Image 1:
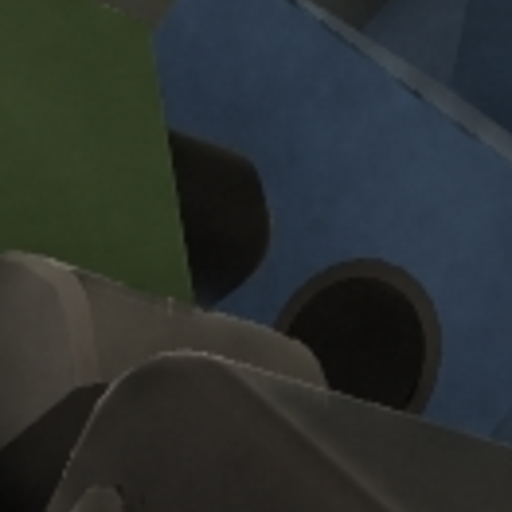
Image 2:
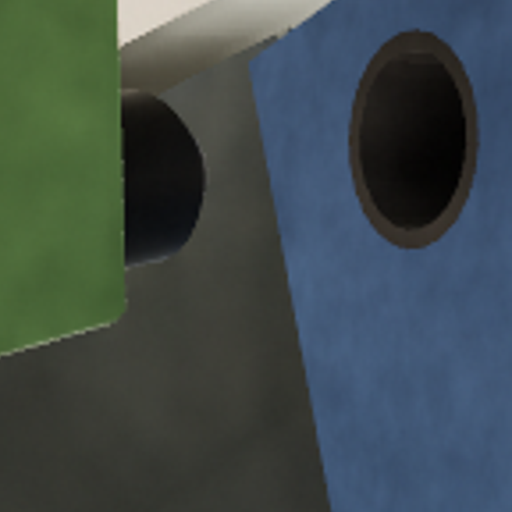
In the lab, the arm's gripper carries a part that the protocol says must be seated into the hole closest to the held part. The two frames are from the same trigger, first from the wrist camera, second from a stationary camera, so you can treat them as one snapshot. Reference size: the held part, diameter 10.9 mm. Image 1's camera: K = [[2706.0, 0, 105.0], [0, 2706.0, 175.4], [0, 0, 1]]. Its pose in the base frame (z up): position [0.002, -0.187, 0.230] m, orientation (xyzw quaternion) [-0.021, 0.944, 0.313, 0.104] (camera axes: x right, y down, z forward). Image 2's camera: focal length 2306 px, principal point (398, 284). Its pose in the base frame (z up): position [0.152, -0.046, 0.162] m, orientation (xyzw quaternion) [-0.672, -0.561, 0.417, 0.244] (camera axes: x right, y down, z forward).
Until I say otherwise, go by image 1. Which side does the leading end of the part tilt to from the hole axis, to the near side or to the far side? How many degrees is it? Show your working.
If it were straight, the part would be seen about 39° from end-on
It's seen about 54° from end-on
Its back end leans 54 - 39 = 15° to the far side, so its leading end points to the near side
So: near side, 15 degrees
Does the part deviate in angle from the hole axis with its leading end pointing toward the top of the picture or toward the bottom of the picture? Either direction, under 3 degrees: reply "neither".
up
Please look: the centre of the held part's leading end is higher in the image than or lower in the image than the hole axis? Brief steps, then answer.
Leading end at (243, 240), hole at (349, 360)
Gap along the axis ≈ 16.3 mm
Pushed straight in, it lands at (375, 305)
Its miss has a component of 59.9 px toward the top of the picture
Scale that way ≈ 14.42 px/mm
Offset = 59.9 / 14.42 = 4.2 mm
So: higher
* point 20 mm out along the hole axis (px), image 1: (183, 283)
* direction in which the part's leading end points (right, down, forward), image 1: [0.80, 0.26, 0.55]
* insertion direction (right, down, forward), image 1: [0.60, 0.29, 0.74]
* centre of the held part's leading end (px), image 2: (174, 169)
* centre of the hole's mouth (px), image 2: (411, 139)
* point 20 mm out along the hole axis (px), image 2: (151, 132)
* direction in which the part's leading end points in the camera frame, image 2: [0.64, -0.17, 0.75]
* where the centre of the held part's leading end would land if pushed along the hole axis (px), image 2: (380, 173)
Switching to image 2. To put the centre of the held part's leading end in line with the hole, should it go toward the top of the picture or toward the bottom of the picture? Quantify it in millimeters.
up, 2.3 mm
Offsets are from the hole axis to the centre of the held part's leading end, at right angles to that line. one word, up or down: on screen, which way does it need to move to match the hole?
up
